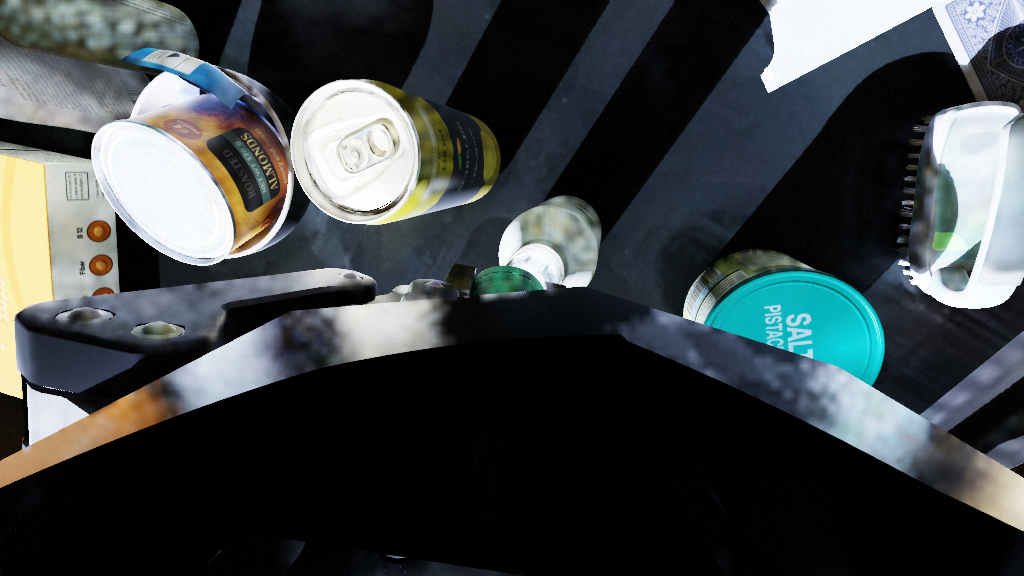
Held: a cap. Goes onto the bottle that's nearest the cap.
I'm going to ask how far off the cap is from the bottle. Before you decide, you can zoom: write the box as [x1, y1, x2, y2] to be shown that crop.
[460, 220, 590, 350]
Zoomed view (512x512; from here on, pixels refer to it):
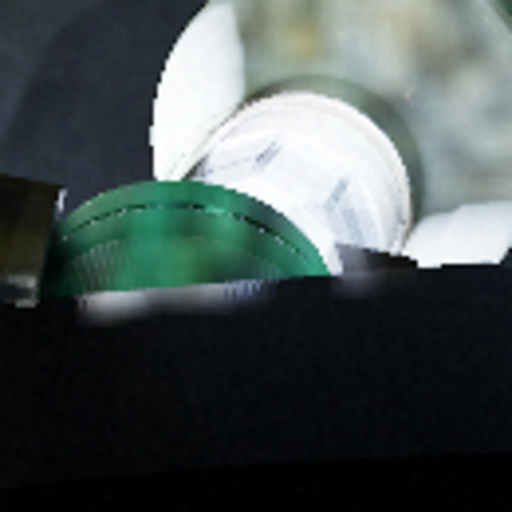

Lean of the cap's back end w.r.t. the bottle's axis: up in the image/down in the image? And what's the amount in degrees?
Down, 25.2 degrees

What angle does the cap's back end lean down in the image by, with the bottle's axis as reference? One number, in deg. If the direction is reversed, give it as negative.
25.2

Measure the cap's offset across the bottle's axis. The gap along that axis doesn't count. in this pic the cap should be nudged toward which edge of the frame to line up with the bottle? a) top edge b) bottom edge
b

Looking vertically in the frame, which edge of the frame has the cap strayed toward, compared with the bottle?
The top edge

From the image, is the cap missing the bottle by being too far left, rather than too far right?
Yes

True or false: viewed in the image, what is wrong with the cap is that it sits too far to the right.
False

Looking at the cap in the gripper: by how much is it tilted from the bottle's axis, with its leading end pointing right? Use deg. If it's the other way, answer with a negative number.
-5.9
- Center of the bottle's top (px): (247,274)
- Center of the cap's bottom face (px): (184,299)
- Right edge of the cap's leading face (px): (336,296)
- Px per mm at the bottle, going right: 11.1
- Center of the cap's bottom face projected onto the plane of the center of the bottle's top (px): (212,263)
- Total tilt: 25.9 degrees
